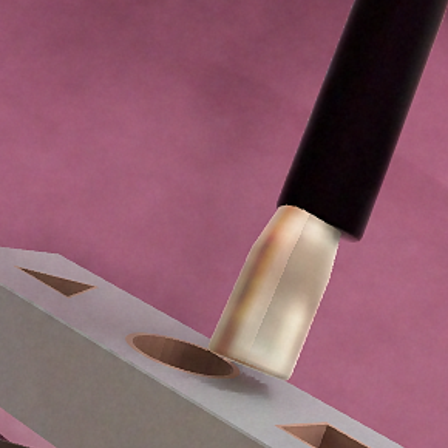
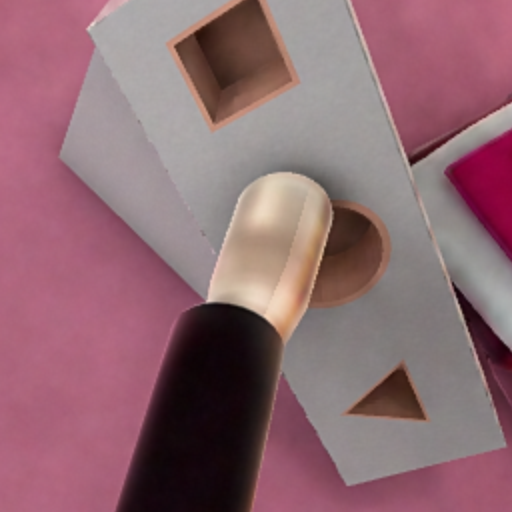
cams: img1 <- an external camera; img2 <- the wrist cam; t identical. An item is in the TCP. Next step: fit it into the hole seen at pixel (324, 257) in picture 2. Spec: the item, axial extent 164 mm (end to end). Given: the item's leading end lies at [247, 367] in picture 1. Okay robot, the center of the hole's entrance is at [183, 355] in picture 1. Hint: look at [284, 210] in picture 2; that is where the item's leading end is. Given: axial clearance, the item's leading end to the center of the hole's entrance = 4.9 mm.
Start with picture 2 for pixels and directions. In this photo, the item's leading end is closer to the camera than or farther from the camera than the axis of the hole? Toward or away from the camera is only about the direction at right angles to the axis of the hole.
closer

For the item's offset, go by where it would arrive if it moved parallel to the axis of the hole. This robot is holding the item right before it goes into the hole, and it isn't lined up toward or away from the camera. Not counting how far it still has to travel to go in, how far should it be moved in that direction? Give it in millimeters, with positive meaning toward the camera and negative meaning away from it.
-17.0 mm

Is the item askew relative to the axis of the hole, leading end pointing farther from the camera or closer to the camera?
closer

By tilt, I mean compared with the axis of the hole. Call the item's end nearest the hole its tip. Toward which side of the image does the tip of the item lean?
Right

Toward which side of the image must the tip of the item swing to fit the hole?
Left
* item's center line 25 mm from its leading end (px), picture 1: [281, 278]
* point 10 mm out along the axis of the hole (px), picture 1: [195, 321]
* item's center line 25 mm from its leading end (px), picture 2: [266, 280]
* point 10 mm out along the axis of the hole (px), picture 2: [325, 277]
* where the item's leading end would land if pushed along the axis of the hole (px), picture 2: [284, 201]
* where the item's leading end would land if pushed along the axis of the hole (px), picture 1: [241, 384]

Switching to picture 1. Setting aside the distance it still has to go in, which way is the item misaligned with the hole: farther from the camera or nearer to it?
Nearer

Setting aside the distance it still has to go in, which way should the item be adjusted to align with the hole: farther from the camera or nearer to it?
Farther
